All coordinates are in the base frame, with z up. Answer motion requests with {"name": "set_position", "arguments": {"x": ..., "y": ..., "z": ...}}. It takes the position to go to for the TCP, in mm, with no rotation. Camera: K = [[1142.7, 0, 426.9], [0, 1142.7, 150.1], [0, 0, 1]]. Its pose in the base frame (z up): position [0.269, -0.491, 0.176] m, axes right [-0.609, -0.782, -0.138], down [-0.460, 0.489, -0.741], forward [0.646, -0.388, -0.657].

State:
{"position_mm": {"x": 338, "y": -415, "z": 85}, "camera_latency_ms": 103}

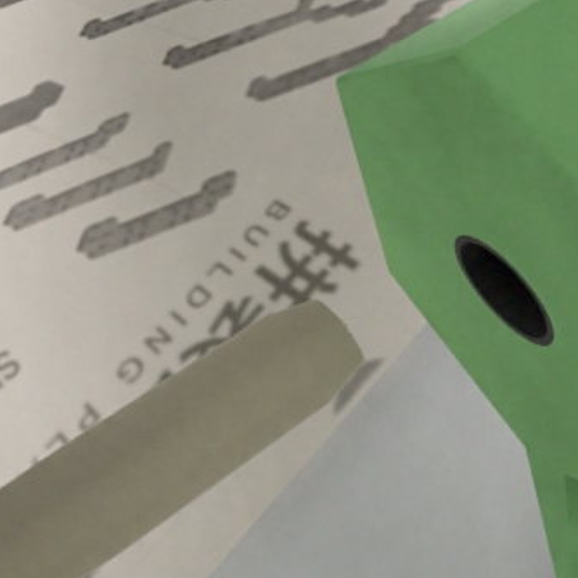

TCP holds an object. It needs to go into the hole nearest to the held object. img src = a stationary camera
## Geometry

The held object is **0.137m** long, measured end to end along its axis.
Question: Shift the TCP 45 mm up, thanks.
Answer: {"name": "set_position", "arguments": {"x": 338, "y": -415, "z": 130}}

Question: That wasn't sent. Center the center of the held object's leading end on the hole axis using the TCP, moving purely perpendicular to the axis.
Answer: {"name": "set_position", "arguments": {"x": 333, "y": -415, "z": 81}}
